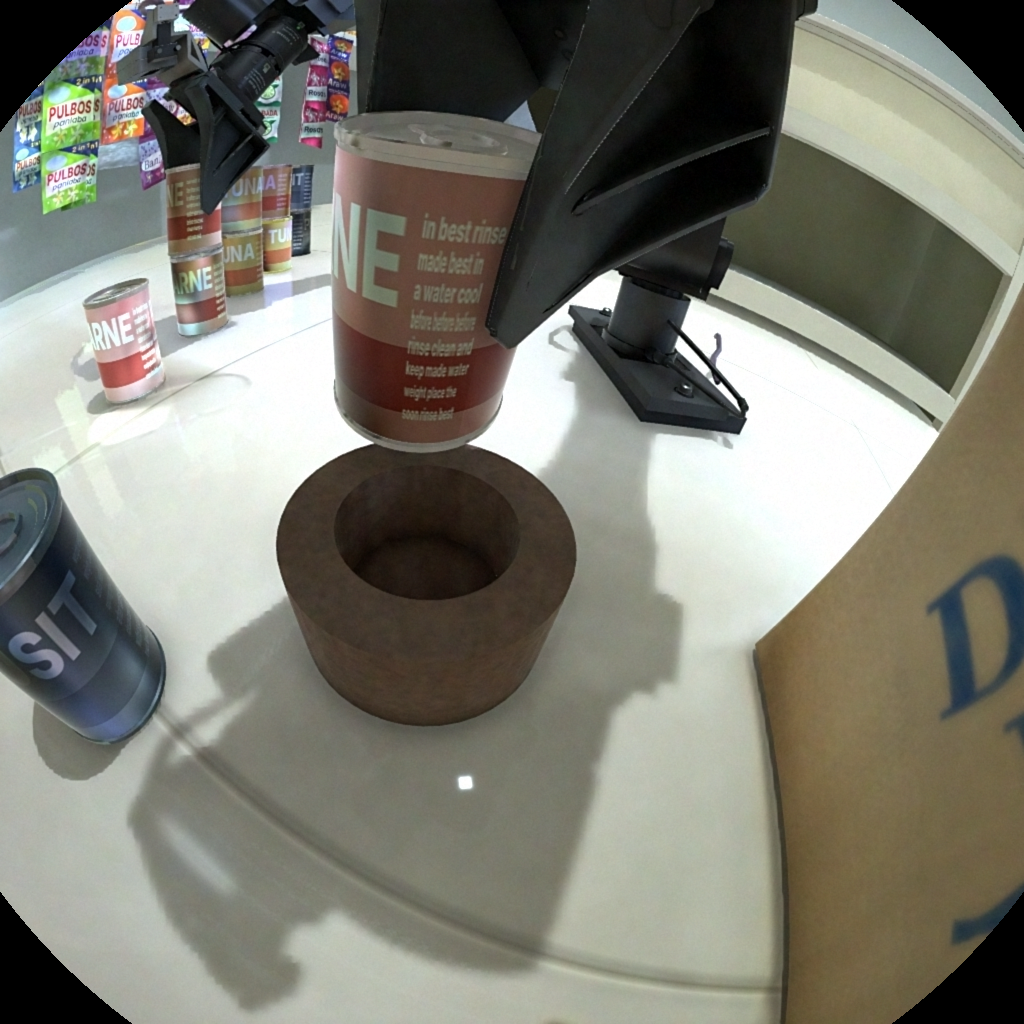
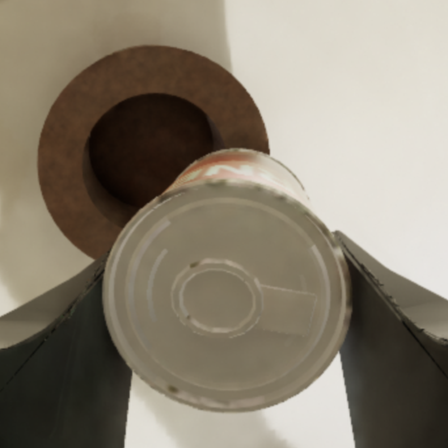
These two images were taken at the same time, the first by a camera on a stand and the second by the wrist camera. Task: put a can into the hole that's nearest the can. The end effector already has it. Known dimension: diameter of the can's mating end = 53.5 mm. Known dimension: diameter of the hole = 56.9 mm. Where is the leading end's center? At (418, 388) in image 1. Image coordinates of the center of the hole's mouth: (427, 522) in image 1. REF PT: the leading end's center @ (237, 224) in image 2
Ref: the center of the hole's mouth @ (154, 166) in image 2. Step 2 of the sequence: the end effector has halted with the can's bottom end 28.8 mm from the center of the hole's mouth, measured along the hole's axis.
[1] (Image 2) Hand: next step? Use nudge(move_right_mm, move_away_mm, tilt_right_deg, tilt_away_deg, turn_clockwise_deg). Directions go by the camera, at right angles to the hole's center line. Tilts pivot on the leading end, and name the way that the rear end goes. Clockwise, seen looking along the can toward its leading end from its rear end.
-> nudge(-20.0, -24.0, 9, 12, 0)
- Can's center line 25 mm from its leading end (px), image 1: (426, 323)
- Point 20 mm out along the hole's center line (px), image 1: (430, 470)
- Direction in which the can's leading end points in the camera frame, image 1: [-0.23, 0.52, 0.82]
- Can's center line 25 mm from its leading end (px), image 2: (235, 241)
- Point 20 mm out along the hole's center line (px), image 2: (157, 179)
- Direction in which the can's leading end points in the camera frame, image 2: [-0.04, -0.17, 0.98]
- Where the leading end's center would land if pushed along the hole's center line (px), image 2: (223, 200)
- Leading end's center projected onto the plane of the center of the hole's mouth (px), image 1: (414, 460)
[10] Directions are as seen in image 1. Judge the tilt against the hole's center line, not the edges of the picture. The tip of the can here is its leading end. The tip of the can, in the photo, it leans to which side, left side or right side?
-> left
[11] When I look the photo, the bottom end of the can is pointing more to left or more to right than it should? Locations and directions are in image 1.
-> left
